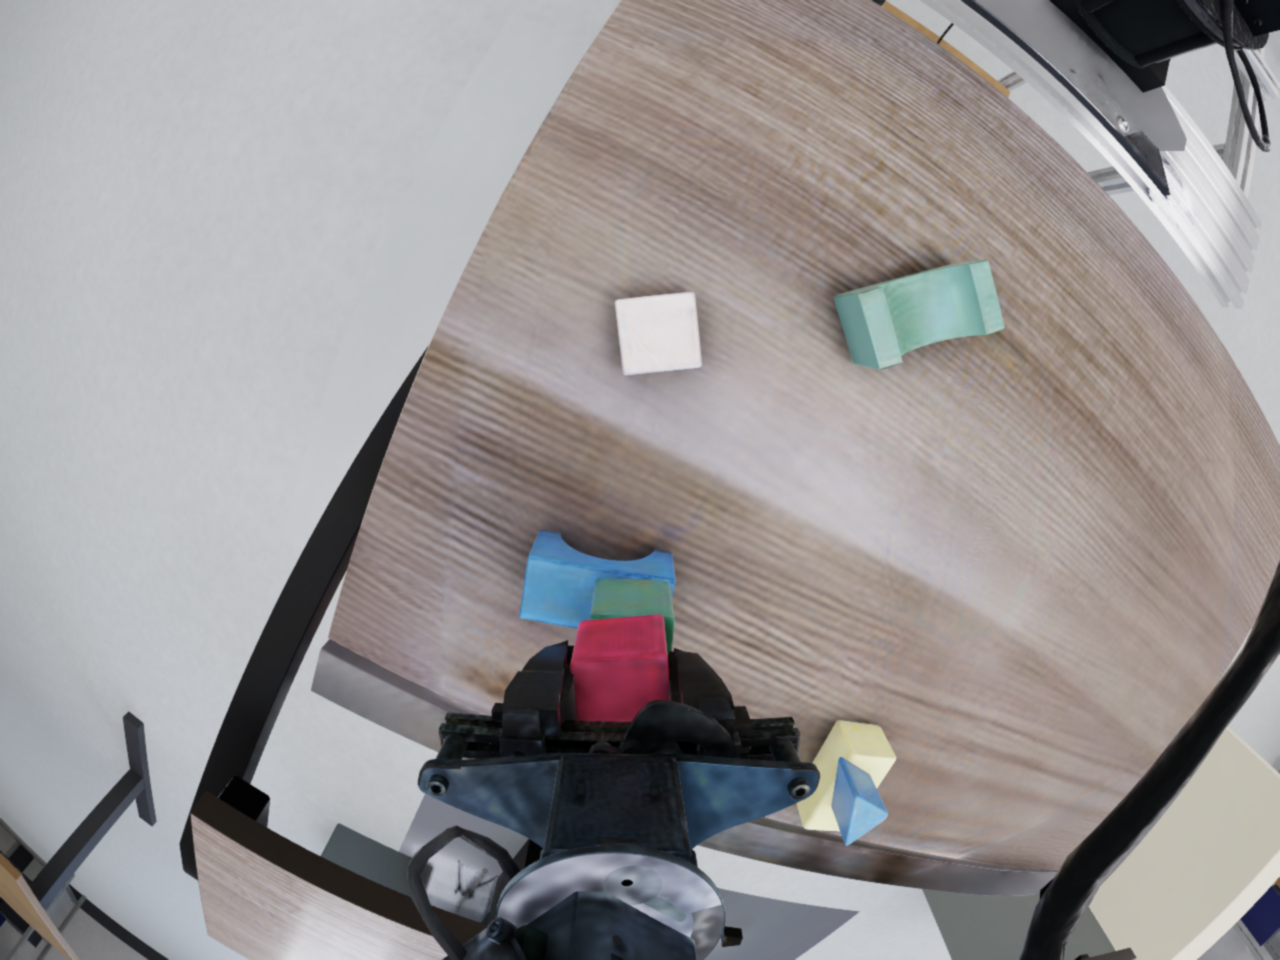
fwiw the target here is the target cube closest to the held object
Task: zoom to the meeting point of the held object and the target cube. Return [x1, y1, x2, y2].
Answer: [520, 580, 710, 770]
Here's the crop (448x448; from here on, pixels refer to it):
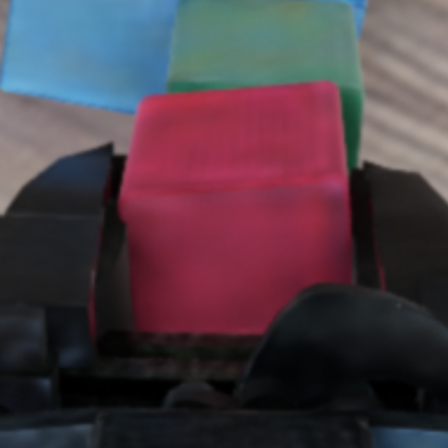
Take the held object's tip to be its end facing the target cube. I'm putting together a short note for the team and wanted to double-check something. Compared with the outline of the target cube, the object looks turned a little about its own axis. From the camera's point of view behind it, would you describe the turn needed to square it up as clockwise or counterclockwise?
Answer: Clockwise
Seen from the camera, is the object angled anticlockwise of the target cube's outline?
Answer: Yes
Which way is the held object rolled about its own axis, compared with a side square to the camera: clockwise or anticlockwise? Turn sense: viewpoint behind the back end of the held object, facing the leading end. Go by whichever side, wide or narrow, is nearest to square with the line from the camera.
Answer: anticlockwise
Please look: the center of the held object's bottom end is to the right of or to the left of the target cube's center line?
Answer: left
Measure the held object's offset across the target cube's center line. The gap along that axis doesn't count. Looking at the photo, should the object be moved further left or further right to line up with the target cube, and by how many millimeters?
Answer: Further right, 2.5 mm
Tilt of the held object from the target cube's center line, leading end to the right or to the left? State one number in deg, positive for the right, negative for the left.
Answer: -0.7
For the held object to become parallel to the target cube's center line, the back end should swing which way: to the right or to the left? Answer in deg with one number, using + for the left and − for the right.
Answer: 0.7
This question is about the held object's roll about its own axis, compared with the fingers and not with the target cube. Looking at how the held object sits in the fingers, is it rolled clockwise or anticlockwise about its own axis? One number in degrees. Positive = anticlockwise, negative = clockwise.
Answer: 5.5
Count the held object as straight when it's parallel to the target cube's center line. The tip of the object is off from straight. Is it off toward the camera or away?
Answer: away
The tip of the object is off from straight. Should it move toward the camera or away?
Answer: toward
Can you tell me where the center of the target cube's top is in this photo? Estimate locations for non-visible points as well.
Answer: (261, 167)
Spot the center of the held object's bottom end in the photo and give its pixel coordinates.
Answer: (244, 174)
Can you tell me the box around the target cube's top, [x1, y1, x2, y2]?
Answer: [163, 78, 366, 248]
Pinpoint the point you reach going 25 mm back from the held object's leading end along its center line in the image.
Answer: (243, 265)
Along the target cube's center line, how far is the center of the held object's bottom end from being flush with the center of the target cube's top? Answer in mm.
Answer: 1.6 mm
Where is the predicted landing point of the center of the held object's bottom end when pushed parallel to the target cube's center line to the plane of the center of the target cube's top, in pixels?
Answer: (245, 168)
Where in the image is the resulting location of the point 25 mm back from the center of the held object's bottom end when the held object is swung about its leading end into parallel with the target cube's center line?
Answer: (240, 274)
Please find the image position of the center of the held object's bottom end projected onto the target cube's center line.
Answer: (261, 173)
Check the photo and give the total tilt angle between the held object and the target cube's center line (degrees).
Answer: 3.7 deg
